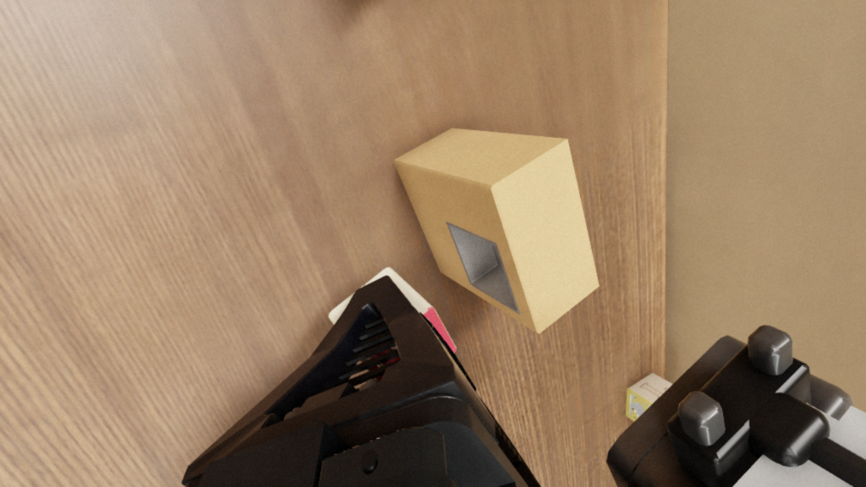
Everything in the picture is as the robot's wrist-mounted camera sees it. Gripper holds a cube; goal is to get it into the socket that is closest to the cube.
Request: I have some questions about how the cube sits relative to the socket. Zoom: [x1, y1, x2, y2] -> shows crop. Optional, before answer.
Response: [340, 160, 560, 380]
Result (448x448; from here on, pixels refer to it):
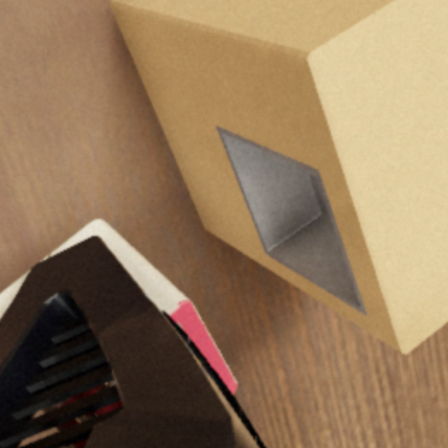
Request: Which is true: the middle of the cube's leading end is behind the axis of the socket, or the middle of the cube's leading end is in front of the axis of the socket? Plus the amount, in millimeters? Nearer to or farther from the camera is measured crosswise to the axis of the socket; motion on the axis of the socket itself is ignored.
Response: in front, 0.1 mm
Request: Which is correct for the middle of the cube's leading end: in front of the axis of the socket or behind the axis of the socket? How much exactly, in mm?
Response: in front, 0.1 mm
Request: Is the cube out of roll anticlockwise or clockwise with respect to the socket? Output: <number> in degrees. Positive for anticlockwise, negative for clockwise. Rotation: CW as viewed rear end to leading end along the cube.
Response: -12
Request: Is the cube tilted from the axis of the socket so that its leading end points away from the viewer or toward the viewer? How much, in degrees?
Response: toward, 5 deg
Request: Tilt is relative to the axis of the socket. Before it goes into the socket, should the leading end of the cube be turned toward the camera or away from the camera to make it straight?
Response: away
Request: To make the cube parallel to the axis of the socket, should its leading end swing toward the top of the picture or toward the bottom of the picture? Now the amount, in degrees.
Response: down, 5 deg
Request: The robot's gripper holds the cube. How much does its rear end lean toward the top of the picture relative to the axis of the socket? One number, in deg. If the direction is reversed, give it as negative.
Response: -5
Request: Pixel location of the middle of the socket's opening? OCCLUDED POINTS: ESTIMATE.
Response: x=288, y=217
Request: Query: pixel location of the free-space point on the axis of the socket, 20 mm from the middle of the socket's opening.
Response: x=209, y=272
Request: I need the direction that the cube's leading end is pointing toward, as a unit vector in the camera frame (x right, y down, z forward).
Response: [0.76, -0.61, 0.24]
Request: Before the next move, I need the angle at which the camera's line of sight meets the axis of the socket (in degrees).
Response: 68 deg
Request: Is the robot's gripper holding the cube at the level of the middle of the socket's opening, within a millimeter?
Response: no
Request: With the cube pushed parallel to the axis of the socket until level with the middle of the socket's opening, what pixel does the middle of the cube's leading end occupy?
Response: x=289, y=218
